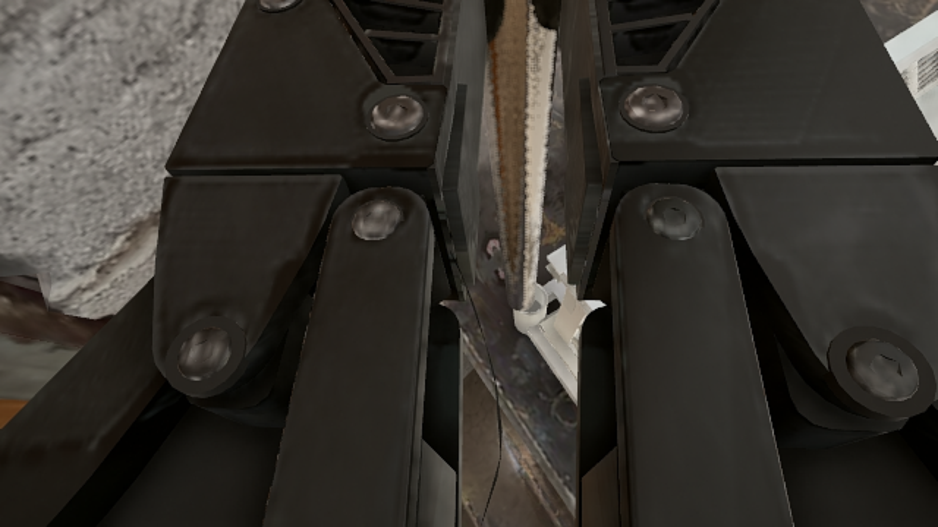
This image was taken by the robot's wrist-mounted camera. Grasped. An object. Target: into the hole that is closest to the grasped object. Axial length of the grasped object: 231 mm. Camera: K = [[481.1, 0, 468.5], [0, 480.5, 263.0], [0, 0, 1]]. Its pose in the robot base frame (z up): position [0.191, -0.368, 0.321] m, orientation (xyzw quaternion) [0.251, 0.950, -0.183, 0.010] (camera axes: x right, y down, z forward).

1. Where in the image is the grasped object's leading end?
(520, 297)

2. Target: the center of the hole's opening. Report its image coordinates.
(530, 298)

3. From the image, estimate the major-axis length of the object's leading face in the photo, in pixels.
27 px

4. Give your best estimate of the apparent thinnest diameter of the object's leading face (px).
26 px

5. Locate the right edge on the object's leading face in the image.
(534, 298)

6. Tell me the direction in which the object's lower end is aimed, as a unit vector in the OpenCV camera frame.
[0.11, 0.32, 0.94]

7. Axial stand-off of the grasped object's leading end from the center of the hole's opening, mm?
Hard to tell at this size: probably 0 to 20 mm. A closer look would help.

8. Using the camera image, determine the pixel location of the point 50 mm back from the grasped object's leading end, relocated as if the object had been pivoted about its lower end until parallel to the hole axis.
(519, 268)

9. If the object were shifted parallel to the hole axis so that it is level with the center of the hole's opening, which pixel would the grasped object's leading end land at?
(520, 298)

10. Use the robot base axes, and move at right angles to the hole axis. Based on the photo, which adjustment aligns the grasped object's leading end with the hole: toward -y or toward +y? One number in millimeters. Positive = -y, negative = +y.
-3

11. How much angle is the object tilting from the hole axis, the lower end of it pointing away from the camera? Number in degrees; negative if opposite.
1

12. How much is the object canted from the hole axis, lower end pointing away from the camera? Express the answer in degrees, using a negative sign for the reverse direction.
1

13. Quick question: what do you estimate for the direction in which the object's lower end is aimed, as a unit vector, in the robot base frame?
[-0.01, -0.02, -1.00]

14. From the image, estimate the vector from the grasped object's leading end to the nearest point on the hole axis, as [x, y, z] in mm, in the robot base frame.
[-4.5, 2.7, 0.0]

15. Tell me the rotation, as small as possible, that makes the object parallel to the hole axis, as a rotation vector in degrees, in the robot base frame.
[1, 0, 0]

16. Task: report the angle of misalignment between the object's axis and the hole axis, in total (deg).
1°
